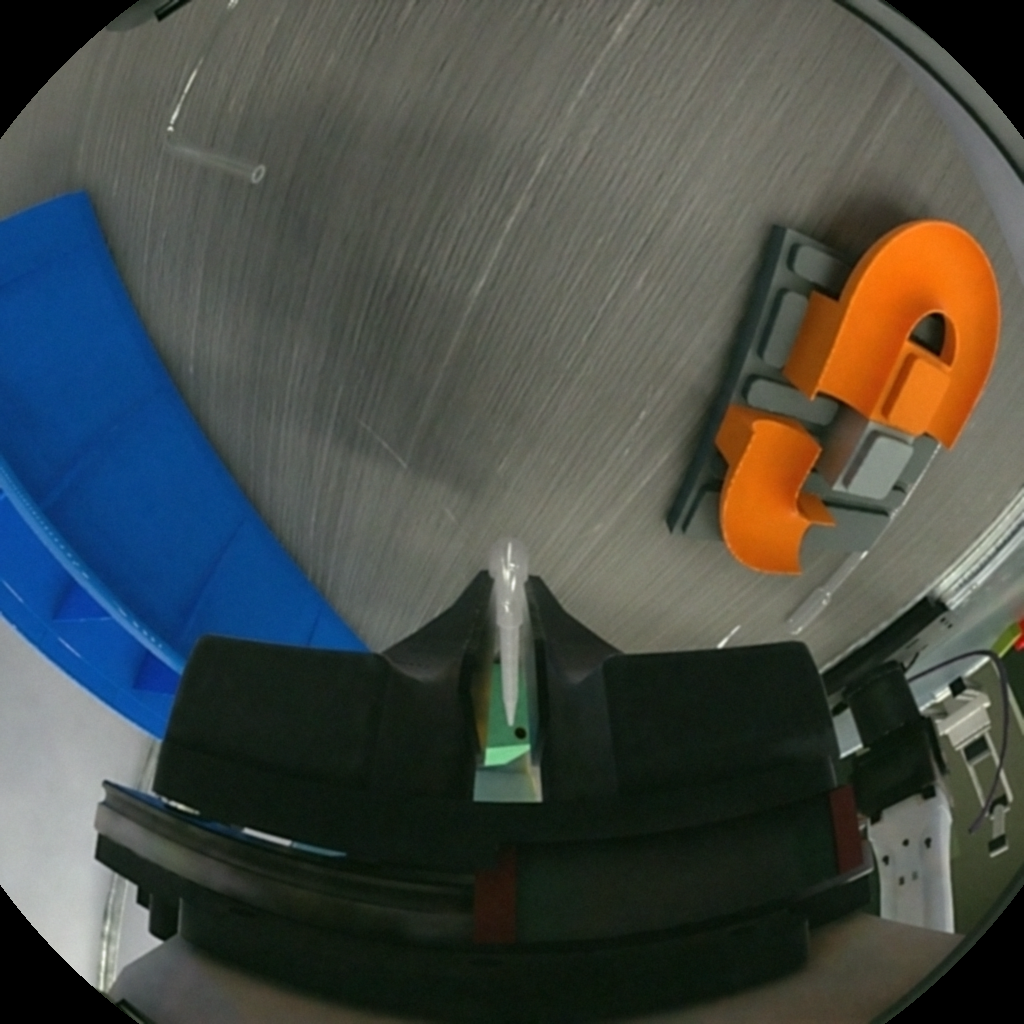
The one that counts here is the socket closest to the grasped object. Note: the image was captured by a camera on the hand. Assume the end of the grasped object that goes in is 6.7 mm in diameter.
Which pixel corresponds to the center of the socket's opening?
x=520, y=733
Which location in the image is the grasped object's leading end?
x=510, y=723
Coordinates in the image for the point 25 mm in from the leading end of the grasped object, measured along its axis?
x=510, y=708
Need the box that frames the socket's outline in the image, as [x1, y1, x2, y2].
[514, 727, 526, 739]
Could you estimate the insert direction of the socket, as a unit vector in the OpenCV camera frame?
[-0.41, 0.68, 0.61]
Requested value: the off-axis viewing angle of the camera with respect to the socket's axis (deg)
31
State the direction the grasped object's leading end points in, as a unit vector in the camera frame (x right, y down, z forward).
[0.00, 0.73, 0.68]
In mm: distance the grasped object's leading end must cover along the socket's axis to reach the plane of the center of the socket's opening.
2 mm
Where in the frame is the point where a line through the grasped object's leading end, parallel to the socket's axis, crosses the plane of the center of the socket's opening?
x=509, y=724
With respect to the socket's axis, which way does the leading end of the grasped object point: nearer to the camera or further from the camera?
Further
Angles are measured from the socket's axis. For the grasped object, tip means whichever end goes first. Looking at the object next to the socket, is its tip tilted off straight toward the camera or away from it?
Its tip is tilted off away from the camera.
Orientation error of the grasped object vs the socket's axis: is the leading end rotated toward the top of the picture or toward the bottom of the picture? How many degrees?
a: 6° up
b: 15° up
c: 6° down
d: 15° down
d
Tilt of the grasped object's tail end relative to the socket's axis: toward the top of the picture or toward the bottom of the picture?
Up
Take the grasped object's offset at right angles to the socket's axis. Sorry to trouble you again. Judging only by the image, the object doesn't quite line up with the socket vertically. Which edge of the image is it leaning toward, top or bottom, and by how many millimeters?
Top, 8 mm
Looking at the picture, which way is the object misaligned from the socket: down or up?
Up
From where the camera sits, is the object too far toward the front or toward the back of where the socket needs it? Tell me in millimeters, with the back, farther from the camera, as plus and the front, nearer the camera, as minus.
-3 mm
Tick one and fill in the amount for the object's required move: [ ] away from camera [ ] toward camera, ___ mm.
Away from camera, 3 mm
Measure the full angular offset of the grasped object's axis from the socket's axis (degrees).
24
